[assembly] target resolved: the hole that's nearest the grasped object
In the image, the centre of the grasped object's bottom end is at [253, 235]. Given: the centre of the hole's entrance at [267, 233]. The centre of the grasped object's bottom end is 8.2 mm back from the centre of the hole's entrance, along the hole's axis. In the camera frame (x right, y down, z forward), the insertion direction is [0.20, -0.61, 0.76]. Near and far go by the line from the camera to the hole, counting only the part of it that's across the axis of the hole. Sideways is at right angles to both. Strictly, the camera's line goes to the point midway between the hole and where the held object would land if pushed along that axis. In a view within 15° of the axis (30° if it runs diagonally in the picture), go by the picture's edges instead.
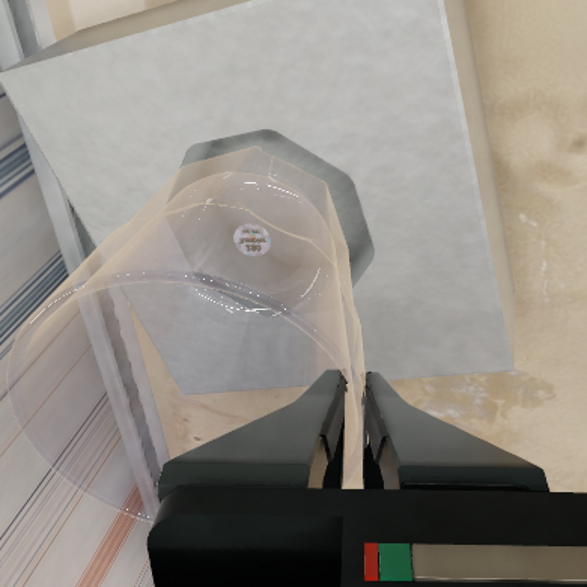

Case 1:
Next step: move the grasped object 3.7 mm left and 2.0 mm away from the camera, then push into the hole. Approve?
No. That move goes the wrong way. Swing the grasped object's rear end 7° left and 7° away from the camera, pivoting on its leading end. Move the grasped object 3.7 mm right and 2.0 mm away from the camera. Then slide it straight in.

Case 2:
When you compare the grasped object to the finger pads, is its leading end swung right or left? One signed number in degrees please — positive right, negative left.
+2

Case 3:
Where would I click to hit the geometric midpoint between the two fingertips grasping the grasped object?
[354, 386]

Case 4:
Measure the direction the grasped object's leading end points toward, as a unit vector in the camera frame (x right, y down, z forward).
[0.04, -0.59, 0.80]

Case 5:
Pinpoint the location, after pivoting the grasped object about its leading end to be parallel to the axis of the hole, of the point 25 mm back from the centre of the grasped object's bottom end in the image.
[228, 276]

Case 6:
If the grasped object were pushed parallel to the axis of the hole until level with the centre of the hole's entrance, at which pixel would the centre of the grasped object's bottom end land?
[261, 223]
